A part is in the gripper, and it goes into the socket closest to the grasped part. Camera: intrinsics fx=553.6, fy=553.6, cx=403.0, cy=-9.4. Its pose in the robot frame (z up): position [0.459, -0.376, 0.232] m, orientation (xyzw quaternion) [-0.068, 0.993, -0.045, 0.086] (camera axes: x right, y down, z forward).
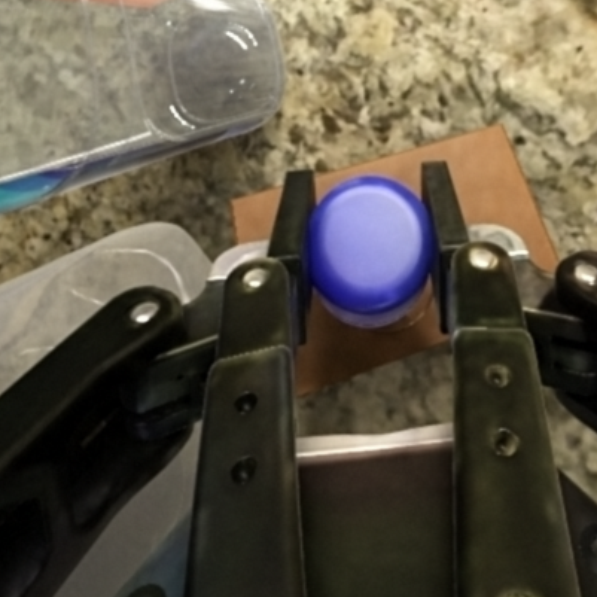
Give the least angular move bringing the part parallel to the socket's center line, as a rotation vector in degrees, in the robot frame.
[-3, -3, -3]

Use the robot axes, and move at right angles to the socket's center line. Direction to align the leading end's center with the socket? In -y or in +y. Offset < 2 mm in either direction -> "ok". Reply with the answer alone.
ok

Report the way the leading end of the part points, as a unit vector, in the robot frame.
[0.10, 0.54, -0.84]

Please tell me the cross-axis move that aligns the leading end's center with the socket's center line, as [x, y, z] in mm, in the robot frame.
[-6.1, -1.2, -2.0]

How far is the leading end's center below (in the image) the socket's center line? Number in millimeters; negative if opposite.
0.7

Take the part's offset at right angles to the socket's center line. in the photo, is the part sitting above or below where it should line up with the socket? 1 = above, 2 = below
2

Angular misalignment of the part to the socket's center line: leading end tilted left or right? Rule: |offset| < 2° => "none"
Right

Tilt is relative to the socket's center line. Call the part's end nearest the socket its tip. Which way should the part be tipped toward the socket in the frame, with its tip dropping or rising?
rising

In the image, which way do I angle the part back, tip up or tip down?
Tip up

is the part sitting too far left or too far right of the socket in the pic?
too far left

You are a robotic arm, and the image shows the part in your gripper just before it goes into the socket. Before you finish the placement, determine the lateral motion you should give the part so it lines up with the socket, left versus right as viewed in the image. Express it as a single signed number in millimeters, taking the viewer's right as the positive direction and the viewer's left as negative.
+6.5 mm
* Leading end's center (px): (370, 258)
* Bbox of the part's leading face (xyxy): [310, 196, 430, 327]
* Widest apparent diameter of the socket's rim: 118 px
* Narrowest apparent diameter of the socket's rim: 105 px
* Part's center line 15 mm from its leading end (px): (370, 244)
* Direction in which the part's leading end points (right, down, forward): [-0.04, 0.60, 0.80]
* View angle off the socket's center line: 8°
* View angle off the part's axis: 11°

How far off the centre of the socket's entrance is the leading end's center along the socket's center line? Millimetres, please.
Hard to tell when looking along the axis: probably 28 to 49 mm. A side view would settle it.
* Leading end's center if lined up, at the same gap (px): (395, 255)
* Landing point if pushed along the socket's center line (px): (365, 272)
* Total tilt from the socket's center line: 5°
